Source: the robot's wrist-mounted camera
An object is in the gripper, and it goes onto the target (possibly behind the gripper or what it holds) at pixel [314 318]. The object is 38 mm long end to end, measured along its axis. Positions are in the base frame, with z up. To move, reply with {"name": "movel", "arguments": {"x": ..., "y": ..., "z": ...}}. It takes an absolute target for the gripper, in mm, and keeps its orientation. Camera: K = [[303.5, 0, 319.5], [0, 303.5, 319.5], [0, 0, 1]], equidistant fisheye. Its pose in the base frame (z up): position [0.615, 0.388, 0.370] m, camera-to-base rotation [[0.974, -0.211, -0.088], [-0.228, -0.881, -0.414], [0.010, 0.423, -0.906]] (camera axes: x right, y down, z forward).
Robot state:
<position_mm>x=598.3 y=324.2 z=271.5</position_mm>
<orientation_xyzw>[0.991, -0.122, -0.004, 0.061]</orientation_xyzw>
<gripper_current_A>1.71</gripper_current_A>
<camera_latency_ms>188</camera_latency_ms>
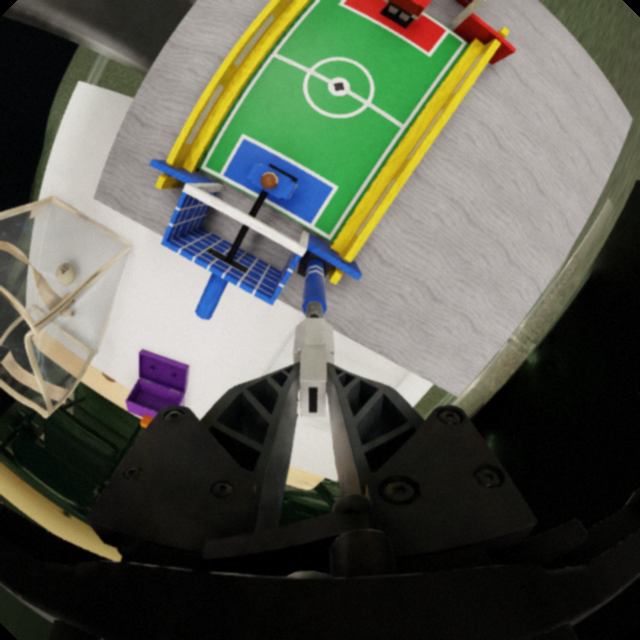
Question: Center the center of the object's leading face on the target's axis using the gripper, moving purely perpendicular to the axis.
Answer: {"name": "movel", "arguments": {"x": 598.3, "y": 324.9, "z": 271.5}}

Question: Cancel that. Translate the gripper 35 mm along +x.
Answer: {"name": "movel", "arguments": {"x": 633.3, "y": 324.2, "z": 271.5}}
